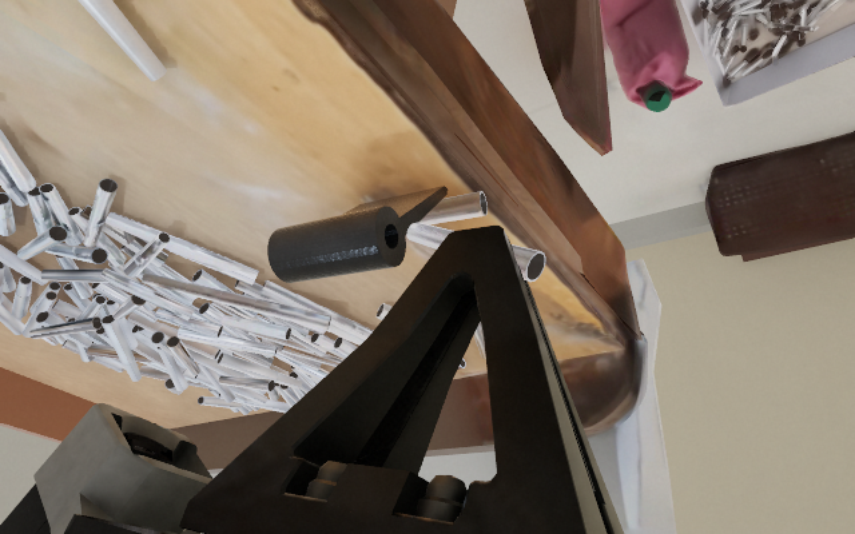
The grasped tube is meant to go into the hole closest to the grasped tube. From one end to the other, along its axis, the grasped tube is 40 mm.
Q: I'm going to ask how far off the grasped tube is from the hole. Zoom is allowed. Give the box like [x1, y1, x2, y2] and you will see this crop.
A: [360, 170, 500, 310]
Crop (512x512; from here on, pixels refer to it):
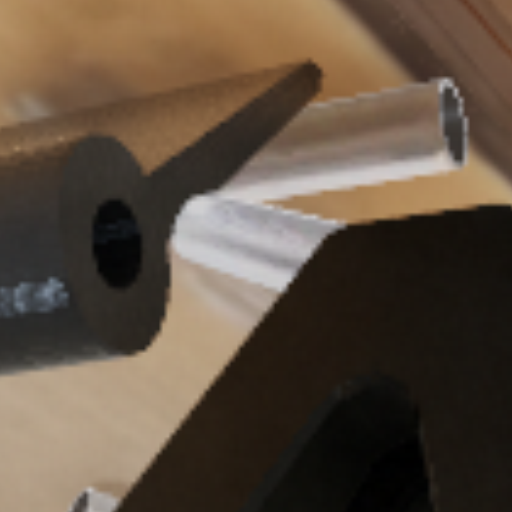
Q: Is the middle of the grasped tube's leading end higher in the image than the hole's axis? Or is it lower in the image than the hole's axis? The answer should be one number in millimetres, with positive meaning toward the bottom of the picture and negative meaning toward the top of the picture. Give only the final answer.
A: -0.2
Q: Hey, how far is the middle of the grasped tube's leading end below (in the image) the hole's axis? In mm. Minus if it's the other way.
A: -0.2
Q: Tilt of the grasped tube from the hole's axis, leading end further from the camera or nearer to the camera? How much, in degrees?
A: Further, 21°
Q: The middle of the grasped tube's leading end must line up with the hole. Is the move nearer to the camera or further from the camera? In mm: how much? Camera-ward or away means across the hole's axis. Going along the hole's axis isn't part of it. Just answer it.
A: Further, 0.5 mm
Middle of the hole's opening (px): [117, 244]
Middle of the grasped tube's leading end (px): [200, 226]
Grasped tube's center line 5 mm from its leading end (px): [247, 239]
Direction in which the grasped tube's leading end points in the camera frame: [-0.71, -0.25, 0.65]
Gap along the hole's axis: 7.7 mm
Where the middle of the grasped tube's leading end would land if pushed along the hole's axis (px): [114, 242]
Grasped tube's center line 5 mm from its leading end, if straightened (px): [259, 215]
